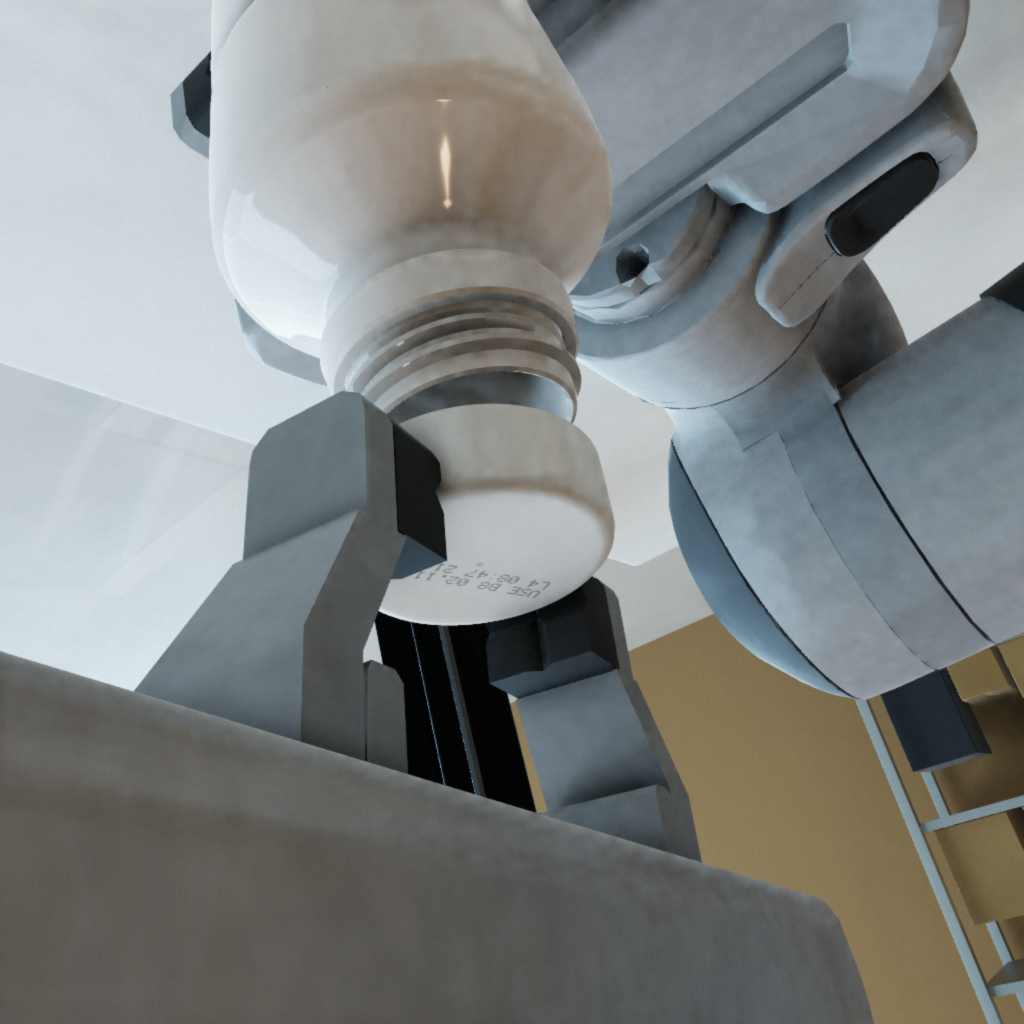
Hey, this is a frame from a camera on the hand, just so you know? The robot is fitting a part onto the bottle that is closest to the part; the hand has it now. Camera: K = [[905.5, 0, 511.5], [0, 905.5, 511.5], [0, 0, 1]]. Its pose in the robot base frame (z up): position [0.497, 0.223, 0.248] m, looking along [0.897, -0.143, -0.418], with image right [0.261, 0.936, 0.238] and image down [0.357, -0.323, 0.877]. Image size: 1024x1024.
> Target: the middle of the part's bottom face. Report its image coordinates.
[469, 489]
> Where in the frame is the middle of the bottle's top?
[472, 433]
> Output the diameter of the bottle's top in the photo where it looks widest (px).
224 px
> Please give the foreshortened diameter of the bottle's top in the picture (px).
113 px
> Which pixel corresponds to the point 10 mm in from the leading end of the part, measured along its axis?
[479, 547]
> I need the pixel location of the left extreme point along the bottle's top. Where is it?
[364, 461]
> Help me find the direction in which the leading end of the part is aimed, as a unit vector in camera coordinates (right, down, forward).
[-0.16, -0.82, 0.55]
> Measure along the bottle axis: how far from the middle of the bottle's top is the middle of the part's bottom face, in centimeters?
0.88 cm
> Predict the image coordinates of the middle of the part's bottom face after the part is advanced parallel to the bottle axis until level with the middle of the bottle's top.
[456, 438]
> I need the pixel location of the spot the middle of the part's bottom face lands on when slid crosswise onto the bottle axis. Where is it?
[485, 484]
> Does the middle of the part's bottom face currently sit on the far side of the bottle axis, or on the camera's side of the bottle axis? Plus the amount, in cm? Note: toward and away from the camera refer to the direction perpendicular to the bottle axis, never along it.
Far side, 0.01 cm
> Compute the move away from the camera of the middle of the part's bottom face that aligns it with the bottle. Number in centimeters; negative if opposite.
-0.01
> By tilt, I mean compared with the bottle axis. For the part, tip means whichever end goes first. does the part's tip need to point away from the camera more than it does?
no
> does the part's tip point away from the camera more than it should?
yes
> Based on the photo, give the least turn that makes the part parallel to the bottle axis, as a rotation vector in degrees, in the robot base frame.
[-2, 9, 0]
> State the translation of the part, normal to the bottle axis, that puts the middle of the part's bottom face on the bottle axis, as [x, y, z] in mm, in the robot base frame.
[0.3, 2.4, 0.0]
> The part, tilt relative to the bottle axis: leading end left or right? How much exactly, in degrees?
Right, 4°
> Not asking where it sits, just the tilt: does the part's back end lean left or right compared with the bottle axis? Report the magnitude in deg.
Left, 4°
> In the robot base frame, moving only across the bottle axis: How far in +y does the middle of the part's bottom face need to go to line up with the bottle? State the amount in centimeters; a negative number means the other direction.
+0.24
